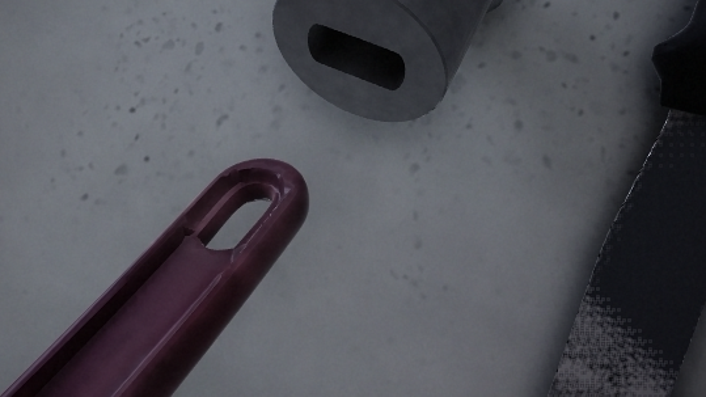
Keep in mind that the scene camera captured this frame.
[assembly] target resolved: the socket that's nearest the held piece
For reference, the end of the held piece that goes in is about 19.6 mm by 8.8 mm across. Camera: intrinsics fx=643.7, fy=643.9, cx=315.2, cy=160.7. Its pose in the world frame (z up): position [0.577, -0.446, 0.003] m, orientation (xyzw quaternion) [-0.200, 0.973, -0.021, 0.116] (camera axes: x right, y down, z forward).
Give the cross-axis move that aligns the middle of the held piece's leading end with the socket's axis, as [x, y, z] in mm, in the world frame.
[0.0, 0.1, -0.1]
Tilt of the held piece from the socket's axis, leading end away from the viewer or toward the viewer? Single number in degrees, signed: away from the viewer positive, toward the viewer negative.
15
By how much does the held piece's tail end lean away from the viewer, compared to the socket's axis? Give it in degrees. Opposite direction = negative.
-15
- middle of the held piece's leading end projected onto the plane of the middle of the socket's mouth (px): [355, 57]
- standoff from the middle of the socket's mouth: 33 mm
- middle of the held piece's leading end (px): [284, 172]
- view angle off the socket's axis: 52°
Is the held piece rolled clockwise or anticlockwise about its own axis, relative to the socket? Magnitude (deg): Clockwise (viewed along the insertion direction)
anticlockwise, 13°
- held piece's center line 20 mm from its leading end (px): [228, 237]
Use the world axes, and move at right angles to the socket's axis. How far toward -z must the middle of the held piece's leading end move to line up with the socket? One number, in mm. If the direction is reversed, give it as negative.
0
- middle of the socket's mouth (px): [355, 57]
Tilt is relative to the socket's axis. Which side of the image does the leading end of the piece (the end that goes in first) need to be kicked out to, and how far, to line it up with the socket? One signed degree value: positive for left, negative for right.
7°
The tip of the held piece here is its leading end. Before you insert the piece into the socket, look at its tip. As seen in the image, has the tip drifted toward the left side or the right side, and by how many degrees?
The right side, 7 degrees
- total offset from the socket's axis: 0 mm
